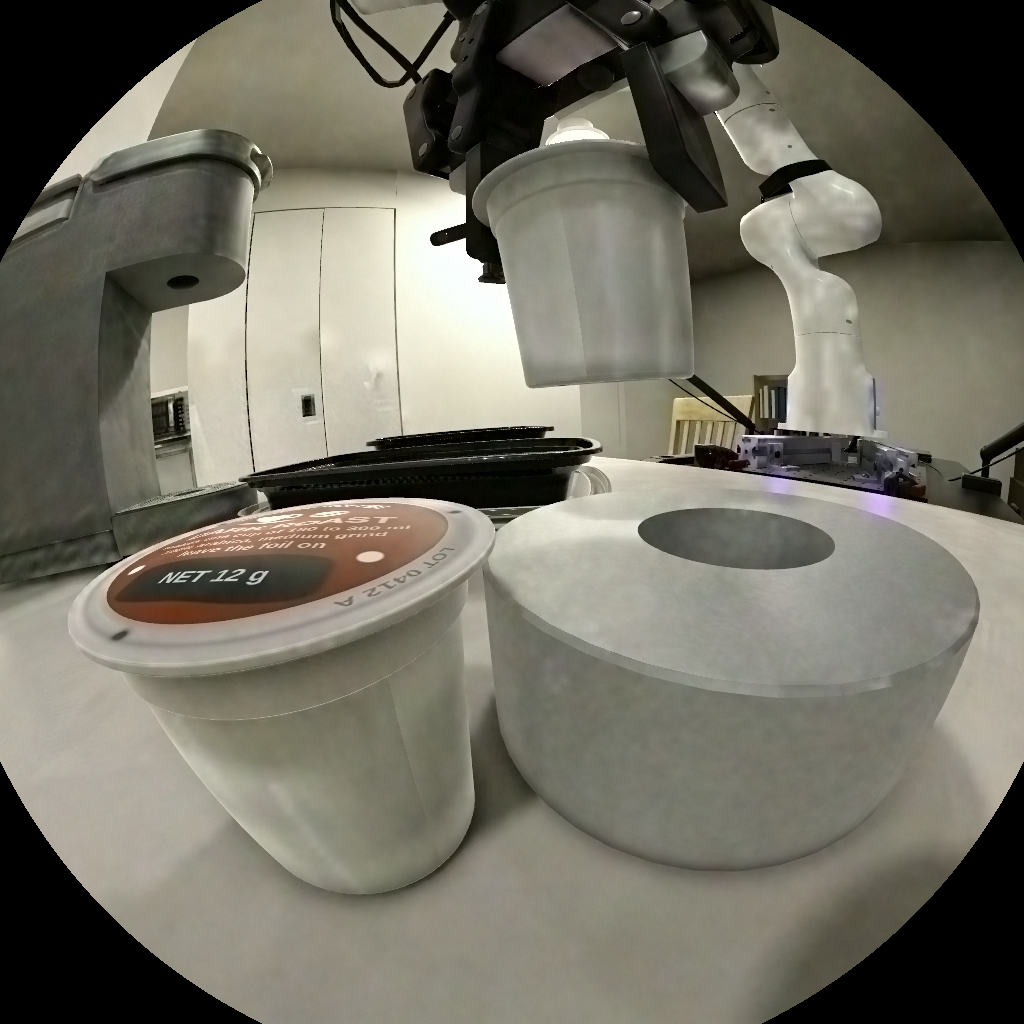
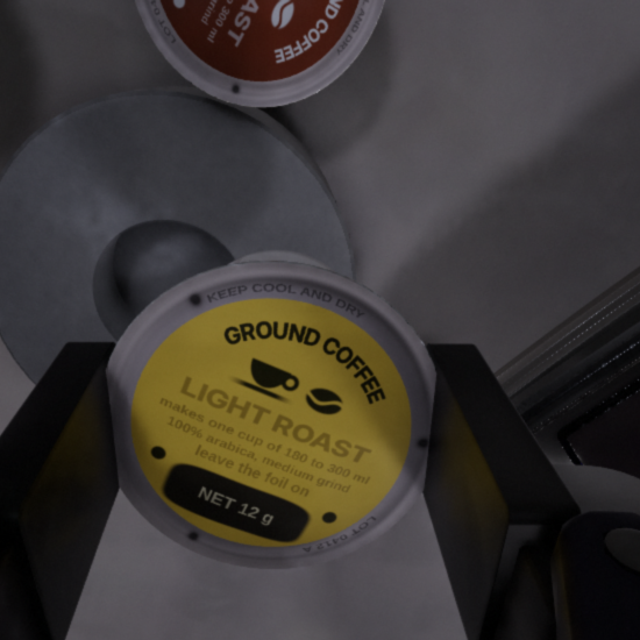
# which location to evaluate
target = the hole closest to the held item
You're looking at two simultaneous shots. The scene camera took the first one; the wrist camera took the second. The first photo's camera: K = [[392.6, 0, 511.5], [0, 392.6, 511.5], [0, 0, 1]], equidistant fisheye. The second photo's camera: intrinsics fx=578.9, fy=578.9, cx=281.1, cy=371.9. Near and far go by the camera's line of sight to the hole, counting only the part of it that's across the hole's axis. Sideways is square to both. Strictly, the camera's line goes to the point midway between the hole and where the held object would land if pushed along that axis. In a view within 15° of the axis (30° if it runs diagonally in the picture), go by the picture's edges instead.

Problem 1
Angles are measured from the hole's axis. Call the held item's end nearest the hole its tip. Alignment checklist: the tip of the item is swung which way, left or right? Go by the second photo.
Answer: right
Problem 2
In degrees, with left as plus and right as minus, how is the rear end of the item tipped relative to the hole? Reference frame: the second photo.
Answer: +2°
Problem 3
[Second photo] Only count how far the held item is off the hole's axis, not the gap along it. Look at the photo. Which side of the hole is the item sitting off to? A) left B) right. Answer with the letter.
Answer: B
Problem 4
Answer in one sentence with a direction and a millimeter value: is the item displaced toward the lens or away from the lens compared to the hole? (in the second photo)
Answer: It is displaced 10.2 mm toward the lens.
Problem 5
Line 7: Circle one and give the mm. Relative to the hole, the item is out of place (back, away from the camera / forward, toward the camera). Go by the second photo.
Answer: Forward, toward the camera, 10.2 mm
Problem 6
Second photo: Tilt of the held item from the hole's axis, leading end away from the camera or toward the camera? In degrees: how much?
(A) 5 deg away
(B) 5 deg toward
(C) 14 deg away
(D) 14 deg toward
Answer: A
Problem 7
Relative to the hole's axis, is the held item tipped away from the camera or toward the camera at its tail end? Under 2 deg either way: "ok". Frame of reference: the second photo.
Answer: Toward
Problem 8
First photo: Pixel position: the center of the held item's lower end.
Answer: (610,381)
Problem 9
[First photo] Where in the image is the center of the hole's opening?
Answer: (737,531)
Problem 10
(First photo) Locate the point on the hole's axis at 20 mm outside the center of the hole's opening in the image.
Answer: (741,428)
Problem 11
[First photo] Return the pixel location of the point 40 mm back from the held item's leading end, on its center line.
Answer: (587,214)
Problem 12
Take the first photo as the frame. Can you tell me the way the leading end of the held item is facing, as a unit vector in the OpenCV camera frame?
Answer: [0.12, 0.95, 0.29]
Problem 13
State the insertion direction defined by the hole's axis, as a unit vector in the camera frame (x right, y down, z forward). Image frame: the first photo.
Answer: [0.06, 0.97, 0.23]
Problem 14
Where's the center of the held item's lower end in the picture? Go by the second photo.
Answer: (277,334)
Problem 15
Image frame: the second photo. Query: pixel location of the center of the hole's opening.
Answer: (170,297)
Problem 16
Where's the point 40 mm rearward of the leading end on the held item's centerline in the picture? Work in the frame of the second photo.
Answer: (271,418)
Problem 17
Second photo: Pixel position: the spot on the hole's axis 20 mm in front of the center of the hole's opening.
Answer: (155,326)
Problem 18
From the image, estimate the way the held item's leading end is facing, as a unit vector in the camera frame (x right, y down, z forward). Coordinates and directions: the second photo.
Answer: [0.01, -0.39, 0.92]
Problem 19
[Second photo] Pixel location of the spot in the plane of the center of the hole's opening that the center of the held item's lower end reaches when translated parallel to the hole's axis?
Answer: (277,288)
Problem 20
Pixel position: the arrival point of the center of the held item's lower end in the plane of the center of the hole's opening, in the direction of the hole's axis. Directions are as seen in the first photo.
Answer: (614,514)
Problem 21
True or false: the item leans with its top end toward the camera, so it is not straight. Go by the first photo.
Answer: True
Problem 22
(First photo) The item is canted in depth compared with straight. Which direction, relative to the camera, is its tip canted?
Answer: Away from the camera
